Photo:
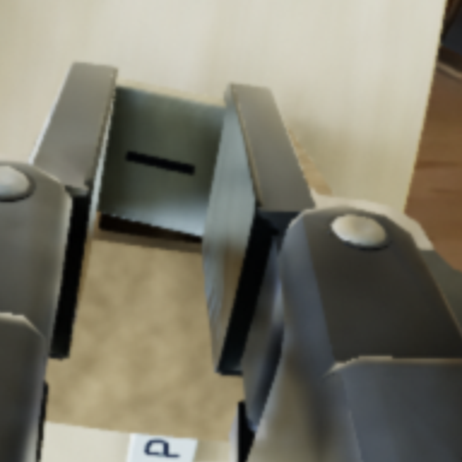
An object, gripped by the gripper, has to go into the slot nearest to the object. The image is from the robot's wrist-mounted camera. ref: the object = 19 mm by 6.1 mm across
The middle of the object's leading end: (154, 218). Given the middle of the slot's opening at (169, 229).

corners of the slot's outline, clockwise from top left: (100, 209), (235, 226), (241, 248), (97, 229)
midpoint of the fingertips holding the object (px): (162, 143)
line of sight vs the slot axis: 66°
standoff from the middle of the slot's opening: 2 mm
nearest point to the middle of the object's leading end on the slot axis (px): (172, 214)
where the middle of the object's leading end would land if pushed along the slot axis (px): (151, 234)
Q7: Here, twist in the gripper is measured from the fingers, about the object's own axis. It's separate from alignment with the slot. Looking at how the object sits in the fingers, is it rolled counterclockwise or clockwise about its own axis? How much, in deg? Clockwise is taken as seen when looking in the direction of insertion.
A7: clockwise, 14°
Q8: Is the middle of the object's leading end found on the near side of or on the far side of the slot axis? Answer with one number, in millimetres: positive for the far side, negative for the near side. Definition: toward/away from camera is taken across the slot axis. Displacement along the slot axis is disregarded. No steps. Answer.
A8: -3
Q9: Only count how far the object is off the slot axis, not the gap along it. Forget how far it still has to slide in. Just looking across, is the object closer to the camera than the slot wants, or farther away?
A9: closer
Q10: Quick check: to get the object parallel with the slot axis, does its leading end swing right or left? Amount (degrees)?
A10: 0°
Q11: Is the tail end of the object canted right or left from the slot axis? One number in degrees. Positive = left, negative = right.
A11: 0
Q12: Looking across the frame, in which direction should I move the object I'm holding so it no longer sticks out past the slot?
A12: To the right.
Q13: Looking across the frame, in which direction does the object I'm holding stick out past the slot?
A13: To the left.
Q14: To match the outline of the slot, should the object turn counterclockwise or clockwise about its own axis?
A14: counterclockwise
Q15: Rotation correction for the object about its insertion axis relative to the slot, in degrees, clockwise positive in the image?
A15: -15
